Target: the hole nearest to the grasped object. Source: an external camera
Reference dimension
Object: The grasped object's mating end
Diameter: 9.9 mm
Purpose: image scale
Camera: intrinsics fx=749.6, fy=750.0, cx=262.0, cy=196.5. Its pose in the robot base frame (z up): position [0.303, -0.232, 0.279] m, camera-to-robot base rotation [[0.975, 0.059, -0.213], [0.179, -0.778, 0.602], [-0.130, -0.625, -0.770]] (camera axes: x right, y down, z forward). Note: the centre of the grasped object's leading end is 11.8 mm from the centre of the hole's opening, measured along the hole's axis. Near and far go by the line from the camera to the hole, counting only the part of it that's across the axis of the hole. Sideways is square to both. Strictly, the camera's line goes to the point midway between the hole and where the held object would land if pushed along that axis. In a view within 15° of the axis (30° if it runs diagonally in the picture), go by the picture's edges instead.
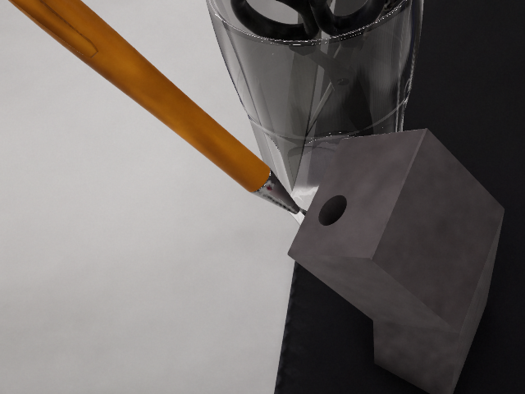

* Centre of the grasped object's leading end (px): (297,211)
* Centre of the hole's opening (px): (332,210)
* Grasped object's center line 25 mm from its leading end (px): (242,166)
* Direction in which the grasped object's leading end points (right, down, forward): [0.67, 0.55, 0.49]
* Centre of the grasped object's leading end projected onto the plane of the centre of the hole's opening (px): (321,230)
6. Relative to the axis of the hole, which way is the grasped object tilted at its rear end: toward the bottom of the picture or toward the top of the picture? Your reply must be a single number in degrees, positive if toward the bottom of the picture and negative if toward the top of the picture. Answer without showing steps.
0
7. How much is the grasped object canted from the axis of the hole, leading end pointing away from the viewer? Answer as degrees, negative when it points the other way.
-1
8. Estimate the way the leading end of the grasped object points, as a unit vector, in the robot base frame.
[0.58, -0.01, -0.81]
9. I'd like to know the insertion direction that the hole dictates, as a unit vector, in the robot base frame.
[0.58, 0.00, -0.81]
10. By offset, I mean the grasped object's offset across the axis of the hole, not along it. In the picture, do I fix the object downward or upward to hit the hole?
Fix it upward in the picture.
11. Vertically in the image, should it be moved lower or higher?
Higher
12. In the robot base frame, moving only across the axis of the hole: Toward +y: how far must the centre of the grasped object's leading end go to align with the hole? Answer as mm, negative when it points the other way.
+7.0
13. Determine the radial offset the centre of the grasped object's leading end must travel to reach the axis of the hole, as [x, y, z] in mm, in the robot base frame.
[2.9, 7.0, 2.1]
